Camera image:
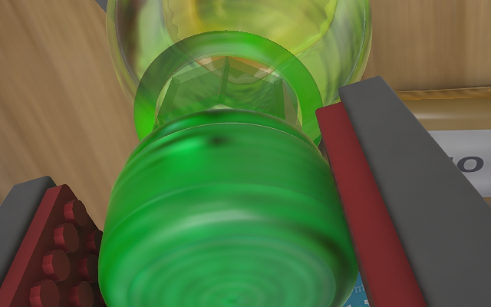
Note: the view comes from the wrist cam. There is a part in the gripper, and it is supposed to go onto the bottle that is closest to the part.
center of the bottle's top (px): (222, 170)
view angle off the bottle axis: 35.0°
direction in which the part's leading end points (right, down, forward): [-0.08, -0.66, 0.75]
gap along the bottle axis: 5 mm
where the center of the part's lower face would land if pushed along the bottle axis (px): (227, 170)
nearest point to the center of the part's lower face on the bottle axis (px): (220, 190)
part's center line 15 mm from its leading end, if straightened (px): (216, 271)

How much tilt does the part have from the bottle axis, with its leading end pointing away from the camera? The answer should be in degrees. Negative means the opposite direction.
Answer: -7.9

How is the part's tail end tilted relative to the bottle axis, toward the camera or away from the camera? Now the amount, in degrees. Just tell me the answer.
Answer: away, 7.9°

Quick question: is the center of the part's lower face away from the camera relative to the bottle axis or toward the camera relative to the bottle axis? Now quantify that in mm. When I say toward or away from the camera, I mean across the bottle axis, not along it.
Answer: 0 mm

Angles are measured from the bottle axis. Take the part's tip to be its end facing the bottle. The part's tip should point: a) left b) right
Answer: b

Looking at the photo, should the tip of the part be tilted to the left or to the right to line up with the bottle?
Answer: To the right.

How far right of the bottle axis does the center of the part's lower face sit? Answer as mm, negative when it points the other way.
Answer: 1

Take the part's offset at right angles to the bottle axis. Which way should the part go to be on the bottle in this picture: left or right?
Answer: left
